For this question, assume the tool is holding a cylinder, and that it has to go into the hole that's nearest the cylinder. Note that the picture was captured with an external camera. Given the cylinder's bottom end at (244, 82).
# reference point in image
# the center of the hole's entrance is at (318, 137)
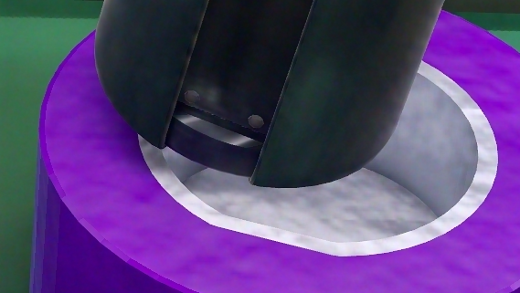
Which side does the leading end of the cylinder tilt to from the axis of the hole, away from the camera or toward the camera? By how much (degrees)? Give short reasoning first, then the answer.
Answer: Leading end at (244, 82)
20 mm back along its center line: (265, 22)
If it were straight, that would be at (252, 16)
The difference has a component of 3.0 px toward the camera
At about 2.42 px/mm, that's 3.0 / 2.42 = 1.2 mm
Its back end leans asin(1.2 / 20) = 3° that way, so its leading end points away from the camera
Answer: Away, 3 deg
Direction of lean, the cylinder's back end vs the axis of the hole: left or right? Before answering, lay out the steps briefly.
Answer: Leading end at (244, 82)
20 mm back along its center line: (265, 22)
If it were straight, that would be at (252, 16)
The difference has a component of 13.3 px right
At about 4.16 px/mm, that's 13.3 / 4.16 = 3.2 mm
Its back end leans asin(3.2 / 20) = 9° that way, so its leading end points left
Answer: Right
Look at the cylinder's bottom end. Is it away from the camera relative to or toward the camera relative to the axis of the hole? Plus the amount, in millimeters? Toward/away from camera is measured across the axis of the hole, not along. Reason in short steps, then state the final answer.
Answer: Leading end at (244, 82), hole at (318, 137)
Gap along the axis ≈ 10.2 mm
Pushed straight in, it lands at (241, 115)
Its miss has a component of 12.5 px away from the camera
Scale that way ≈ 2.48 px/mm
Offset = 12.5 / 2.48 = 5.0 mm
Answer: Away, 5.0 mm
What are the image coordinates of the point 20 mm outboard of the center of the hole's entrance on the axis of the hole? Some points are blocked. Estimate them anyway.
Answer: (327, 72)
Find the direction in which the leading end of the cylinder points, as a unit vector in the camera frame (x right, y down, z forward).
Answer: [-0.27, 0.70, 0.66]
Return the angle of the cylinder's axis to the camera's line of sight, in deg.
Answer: 50 deg
